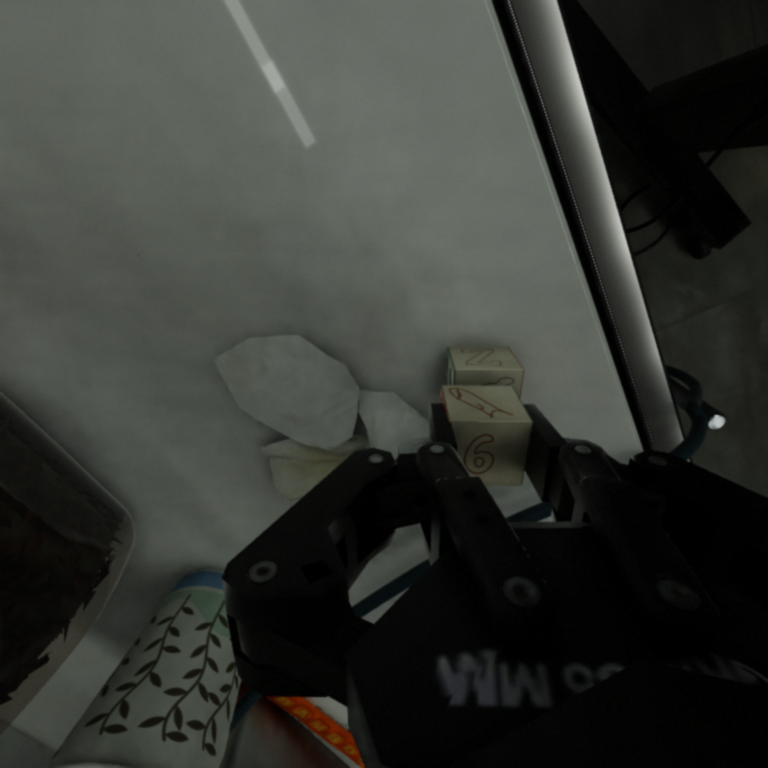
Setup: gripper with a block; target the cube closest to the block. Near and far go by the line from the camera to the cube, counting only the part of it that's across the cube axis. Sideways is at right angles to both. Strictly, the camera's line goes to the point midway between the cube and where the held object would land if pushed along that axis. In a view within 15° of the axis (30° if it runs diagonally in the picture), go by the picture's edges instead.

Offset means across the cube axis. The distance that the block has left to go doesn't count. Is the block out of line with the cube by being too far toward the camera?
No

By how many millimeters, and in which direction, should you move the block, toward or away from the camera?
1 mm toward the camera

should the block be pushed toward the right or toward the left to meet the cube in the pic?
toward the right
